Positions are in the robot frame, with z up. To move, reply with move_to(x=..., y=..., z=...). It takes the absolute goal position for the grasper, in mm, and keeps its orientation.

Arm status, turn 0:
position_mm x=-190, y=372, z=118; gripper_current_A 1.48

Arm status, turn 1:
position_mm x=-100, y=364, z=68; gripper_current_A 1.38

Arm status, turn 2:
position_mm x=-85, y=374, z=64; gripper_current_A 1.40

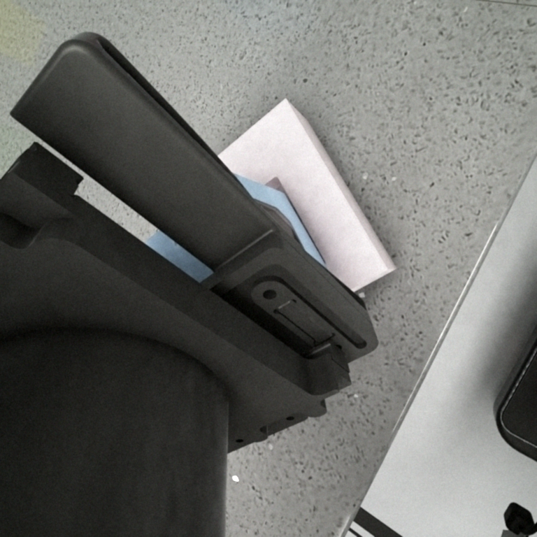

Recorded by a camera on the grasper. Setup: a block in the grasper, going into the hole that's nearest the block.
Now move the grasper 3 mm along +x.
move_to(x=-82, y=374, z=64)
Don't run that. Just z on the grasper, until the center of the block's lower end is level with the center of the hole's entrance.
move_to(x=-85, y=374, z=61)
